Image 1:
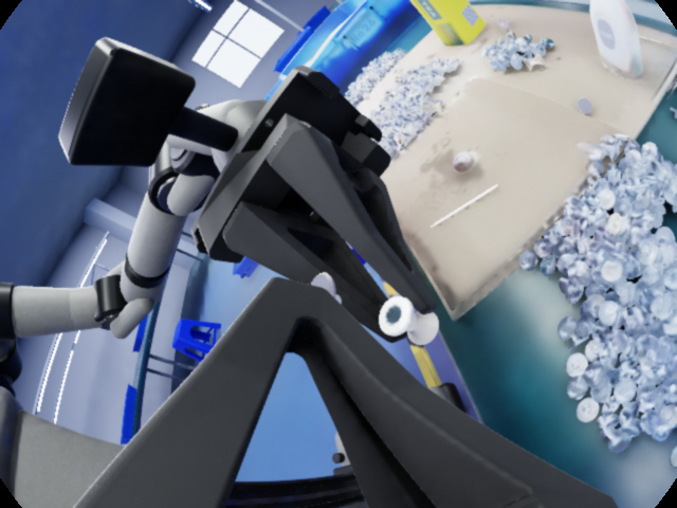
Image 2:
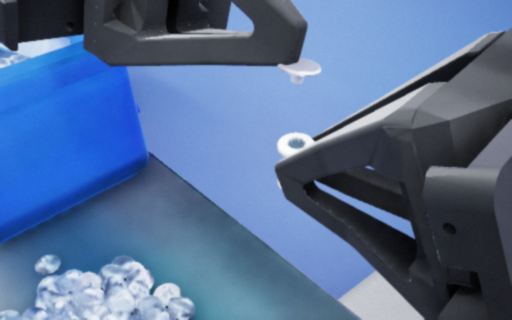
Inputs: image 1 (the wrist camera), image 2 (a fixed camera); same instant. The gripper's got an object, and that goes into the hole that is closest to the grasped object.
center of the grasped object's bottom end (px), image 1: (338, 303)
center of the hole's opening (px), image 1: (393, 314)
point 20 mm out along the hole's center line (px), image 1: (349, 297)
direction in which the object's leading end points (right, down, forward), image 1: [0.86, 0.22, 0.46]
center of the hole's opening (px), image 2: (296, 143)
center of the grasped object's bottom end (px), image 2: (296, 82)
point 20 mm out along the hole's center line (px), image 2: (296, 94)
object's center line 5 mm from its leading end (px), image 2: (298, 67)
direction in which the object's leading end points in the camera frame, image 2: [-0.12, 0.87, 0.48]
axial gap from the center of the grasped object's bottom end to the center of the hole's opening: 23 mm
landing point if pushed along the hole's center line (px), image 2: (296, 139)
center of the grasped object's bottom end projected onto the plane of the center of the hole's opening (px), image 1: (391, 322)
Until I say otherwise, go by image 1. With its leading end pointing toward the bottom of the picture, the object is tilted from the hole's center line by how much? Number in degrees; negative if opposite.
-10
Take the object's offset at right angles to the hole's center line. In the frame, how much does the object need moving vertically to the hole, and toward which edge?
3 mm, toward the top edge
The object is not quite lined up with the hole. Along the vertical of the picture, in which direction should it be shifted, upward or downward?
Upward
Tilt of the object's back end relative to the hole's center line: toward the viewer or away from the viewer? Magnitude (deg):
away, 8°
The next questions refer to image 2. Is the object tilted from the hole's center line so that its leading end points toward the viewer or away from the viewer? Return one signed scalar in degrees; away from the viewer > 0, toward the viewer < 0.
-9
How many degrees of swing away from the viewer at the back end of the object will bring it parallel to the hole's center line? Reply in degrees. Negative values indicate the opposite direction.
-9
